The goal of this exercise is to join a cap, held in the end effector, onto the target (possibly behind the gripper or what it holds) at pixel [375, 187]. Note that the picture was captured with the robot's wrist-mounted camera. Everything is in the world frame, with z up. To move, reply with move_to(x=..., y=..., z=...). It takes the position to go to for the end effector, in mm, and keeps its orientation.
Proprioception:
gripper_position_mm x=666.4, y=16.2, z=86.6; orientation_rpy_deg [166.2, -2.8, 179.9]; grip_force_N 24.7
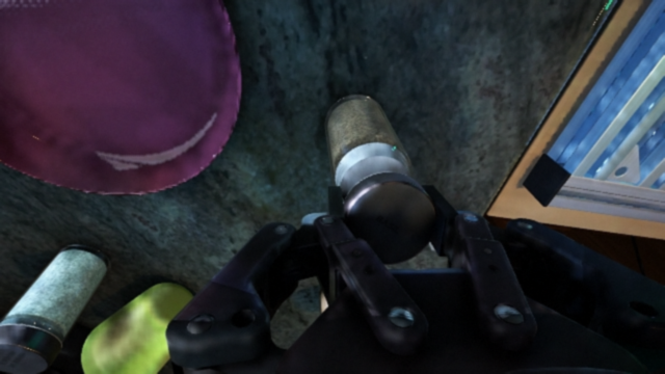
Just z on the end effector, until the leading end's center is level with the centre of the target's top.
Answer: move_to(x=666.4, y=16.2, z=75.3)
